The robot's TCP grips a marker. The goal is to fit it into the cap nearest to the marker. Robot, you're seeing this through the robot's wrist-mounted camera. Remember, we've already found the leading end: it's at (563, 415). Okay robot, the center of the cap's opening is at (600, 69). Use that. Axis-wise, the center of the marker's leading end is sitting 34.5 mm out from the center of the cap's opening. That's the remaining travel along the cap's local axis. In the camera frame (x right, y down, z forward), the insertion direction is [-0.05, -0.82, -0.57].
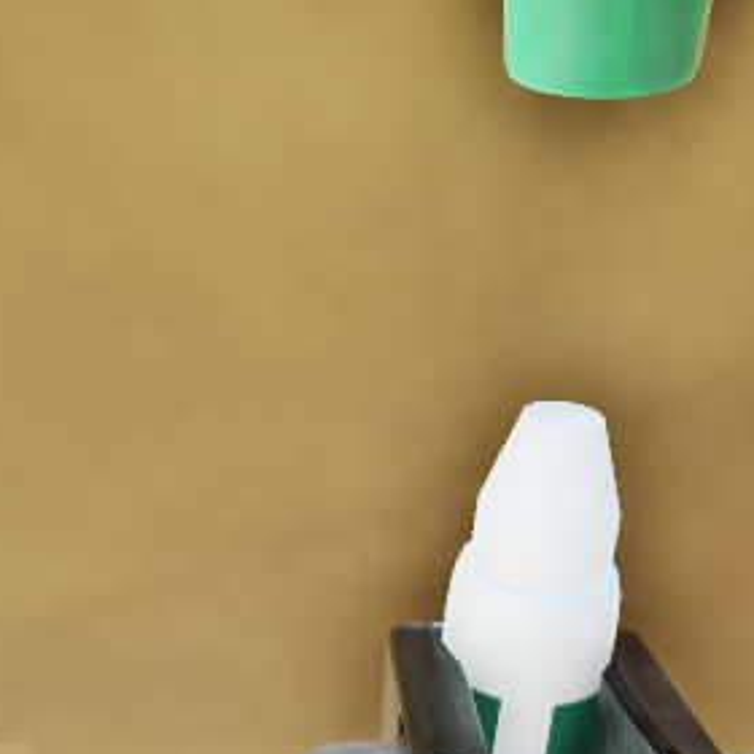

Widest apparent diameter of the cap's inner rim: 174 px
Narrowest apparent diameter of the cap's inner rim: 52 px
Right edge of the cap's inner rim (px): (689, 70)
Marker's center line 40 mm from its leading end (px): (508, 749)
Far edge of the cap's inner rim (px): (602, 44)
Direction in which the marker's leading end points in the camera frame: [0.06, -0.89, -0.45]
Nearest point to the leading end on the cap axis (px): (570, 418)
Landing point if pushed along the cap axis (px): (593, 67)
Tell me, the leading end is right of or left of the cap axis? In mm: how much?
Left, 0.6 mm
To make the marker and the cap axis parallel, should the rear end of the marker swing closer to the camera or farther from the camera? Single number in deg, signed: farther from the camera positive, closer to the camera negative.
9
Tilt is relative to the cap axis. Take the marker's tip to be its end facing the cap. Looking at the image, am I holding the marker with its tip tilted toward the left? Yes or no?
No
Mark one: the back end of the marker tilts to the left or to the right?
left
